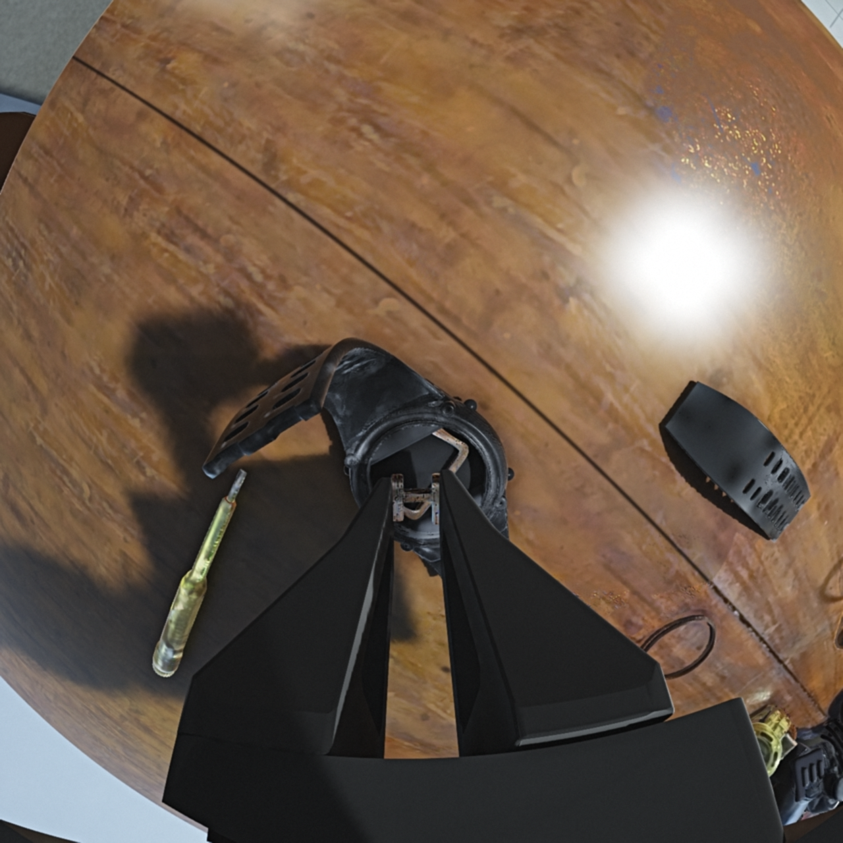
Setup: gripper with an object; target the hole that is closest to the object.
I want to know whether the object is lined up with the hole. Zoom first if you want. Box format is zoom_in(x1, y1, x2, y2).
zoom_in(340, 370, 560, 590)
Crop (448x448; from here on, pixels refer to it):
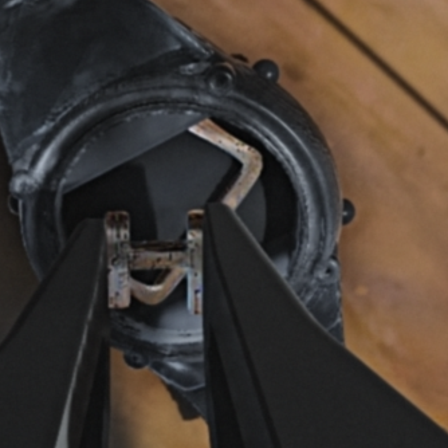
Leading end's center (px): (158, 258)
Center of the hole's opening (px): (175, 231)
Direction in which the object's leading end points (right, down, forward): [-0.01, -0.22, 0.98]
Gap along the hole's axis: 10 mm
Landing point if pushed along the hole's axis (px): (164, 229)

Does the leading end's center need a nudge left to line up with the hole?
No

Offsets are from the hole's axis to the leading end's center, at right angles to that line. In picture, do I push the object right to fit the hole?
Yes

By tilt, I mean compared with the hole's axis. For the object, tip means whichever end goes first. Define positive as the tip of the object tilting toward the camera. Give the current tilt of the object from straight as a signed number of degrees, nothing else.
-4.8

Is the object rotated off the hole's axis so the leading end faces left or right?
Left

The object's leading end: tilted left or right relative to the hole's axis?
Left
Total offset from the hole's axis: 2 mm
